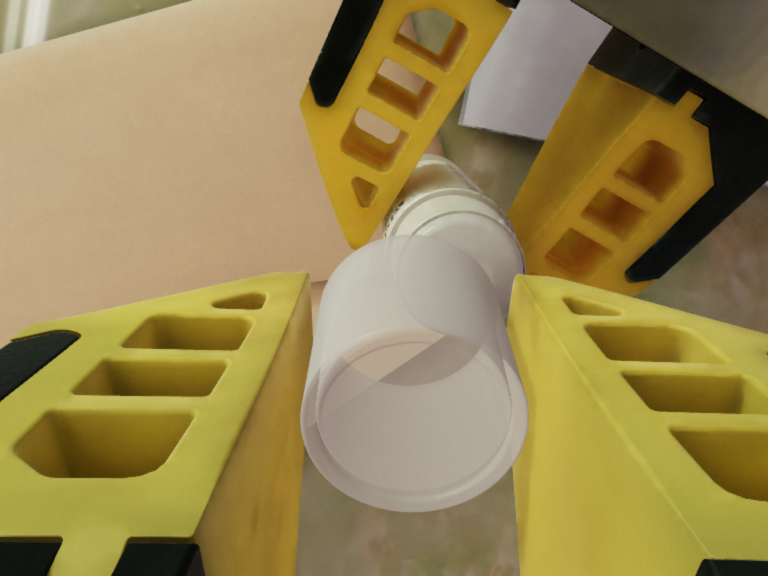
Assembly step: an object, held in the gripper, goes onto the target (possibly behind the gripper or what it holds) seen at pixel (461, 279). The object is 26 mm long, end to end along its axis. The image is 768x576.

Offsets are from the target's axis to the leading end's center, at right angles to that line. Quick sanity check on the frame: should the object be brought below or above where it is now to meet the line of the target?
Above
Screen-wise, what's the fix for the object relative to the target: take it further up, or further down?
Take it further up on the screen.
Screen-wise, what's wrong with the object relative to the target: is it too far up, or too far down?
It's too far down on the screen.
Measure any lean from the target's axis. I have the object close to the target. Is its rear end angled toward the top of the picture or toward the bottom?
Bottom
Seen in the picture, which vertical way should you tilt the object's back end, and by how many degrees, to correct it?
Up, 11°
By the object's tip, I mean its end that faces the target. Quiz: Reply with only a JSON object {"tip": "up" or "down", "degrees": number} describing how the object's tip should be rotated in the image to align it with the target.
{"tip": "down", "degrees": 11}
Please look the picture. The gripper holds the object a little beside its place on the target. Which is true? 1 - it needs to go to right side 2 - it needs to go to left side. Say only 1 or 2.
1
